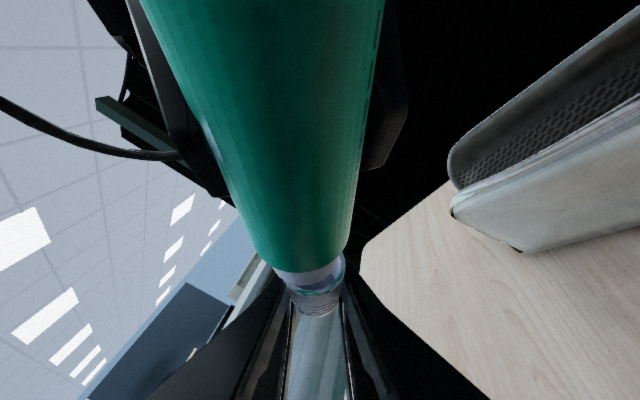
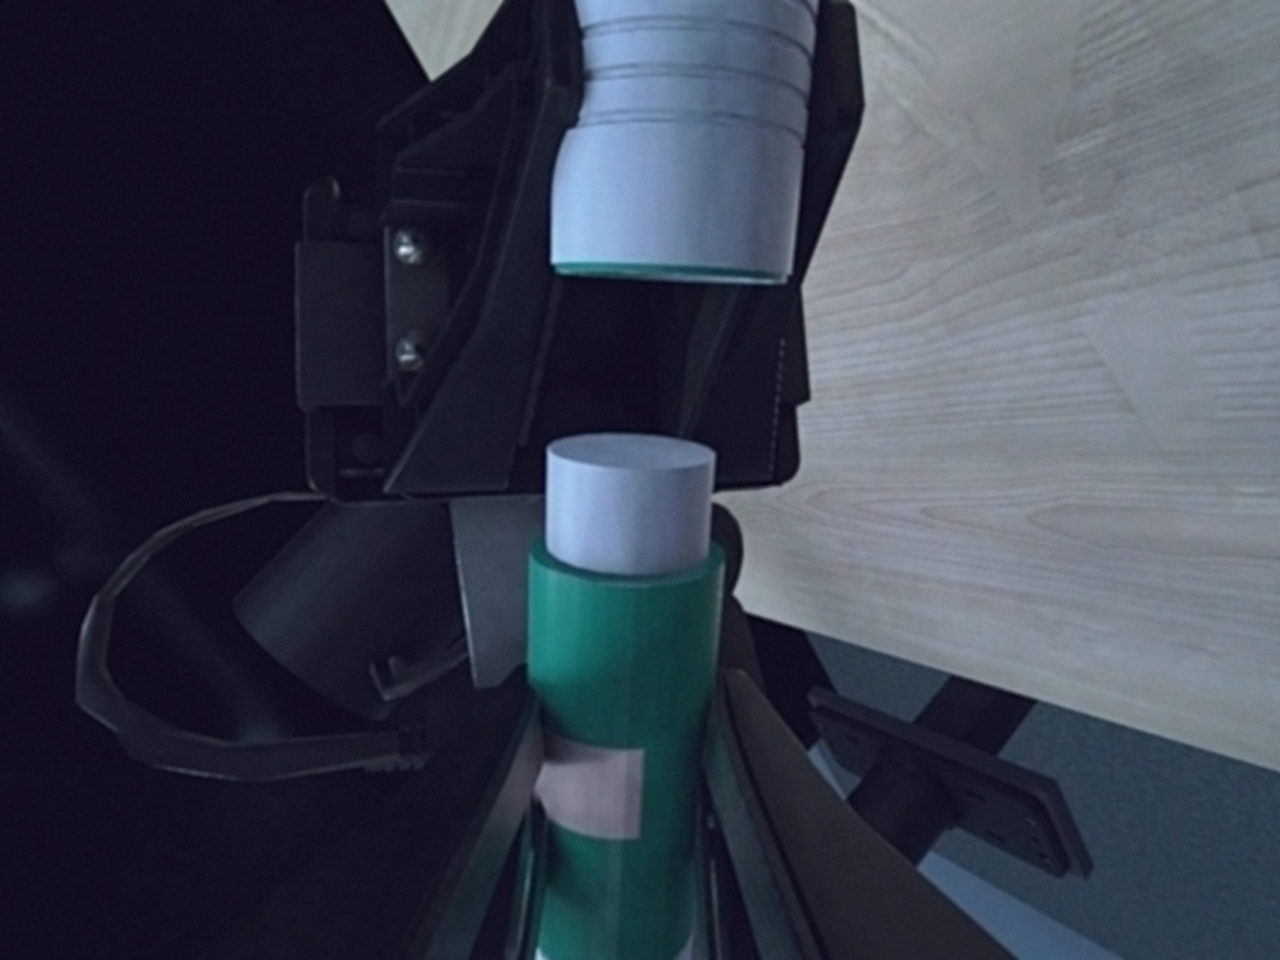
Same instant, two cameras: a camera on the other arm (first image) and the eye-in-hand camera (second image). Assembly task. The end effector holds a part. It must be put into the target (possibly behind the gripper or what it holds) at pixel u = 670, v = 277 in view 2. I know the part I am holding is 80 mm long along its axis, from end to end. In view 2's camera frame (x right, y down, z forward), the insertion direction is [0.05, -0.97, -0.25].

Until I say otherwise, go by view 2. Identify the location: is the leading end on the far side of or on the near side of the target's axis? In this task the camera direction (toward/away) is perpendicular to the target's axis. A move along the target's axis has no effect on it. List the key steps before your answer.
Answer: View 2: leading end at [632, 449], target at [670, 277]
View 1: leading end at [304, 251], target at [313, 262]
Let g be the gap along the axis, d the offset away from view 2's camera, and s the offset to the right in view 2
s ≈ -3.3 mm
In view 2 it looks 20.1 mm out along the axis: 1.0 g + 0.02 d = 20.1
In view 1 it looks 3.2 mm out along the axis: 0.44 g - 0.88 d + 0.17 s = 3.2
Solving: g = 20.0 mm, d = 5.7 mm
=> Far side
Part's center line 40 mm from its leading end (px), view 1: [287, 123]
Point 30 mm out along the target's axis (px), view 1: [309, 212]
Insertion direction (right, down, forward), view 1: [0.01, 0.67, 0.74]
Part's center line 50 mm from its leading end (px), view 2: [615, 808]
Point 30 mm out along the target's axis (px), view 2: [655, 546]
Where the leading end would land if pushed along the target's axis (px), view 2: [639, 277]
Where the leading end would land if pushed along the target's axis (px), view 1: [308, 278]
